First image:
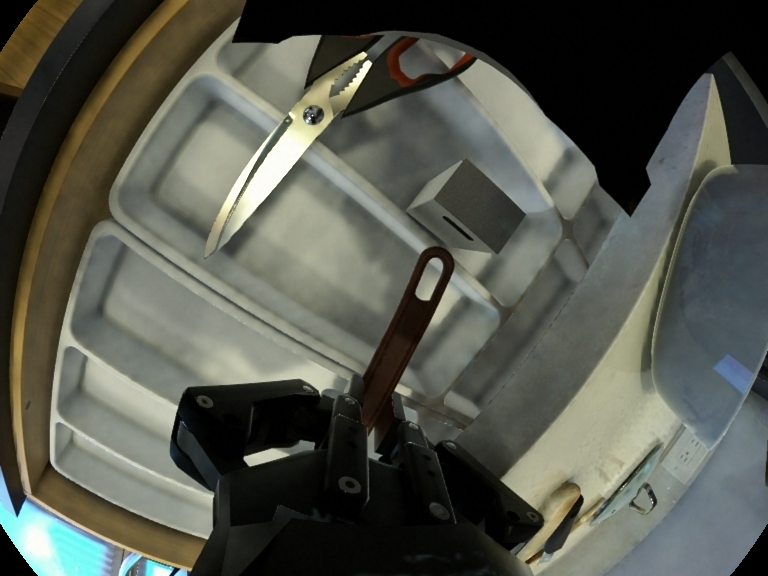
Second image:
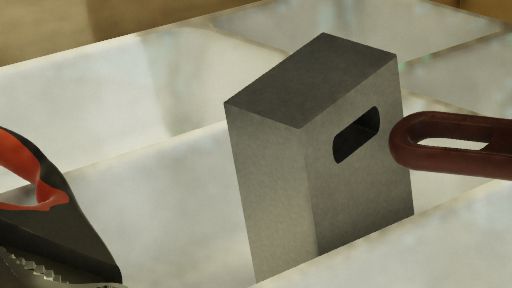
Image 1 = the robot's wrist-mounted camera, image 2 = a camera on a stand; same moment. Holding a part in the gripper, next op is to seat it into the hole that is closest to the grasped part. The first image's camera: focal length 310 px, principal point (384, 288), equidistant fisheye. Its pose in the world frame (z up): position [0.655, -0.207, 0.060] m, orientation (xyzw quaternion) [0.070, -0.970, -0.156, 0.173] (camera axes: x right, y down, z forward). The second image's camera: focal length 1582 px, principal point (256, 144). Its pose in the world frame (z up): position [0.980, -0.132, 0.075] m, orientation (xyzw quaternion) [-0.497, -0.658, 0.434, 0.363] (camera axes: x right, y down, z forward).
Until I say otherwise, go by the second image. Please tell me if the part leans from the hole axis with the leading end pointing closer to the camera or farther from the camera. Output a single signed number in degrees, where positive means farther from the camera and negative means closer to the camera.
-7
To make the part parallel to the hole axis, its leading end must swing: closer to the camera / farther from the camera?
farther
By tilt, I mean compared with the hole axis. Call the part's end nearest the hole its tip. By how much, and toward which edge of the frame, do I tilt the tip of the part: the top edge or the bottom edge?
11° toward the top edge
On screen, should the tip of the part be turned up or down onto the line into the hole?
up
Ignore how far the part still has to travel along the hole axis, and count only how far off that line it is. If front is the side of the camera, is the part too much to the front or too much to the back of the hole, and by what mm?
Too much to the front, 4.0 mm.
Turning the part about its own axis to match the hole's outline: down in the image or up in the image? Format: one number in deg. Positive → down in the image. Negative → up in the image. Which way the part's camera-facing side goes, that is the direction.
-5
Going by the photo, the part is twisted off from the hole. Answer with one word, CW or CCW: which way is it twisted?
CCW
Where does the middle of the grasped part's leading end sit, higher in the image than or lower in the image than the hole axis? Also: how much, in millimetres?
higher, 2.7 mm
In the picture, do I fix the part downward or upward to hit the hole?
Fix it downward in the picture.
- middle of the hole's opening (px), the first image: (458, 228)
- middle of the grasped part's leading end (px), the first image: (443, 247)
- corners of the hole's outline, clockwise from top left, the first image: (440, 216), (445, 215), (475, 241), (469, 240)
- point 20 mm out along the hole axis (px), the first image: (436, 257)
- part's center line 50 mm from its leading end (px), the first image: (403, 333)
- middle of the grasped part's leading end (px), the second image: (391, 136)
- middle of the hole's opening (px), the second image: (356, 134)
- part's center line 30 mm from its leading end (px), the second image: (491, 148)
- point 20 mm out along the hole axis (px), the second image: (412, 154)
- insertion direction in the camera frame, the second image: [-0.74, -0.27, 0.61]
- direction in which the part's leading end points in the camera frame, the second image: [-0.85, -0.11, 0.51]
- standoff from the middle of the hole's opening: 14.2 mm
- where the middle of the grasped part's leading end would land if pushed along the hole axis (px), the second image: (352, 122)
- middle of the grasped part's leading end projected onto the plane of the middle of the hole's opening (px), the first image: (459, 226)
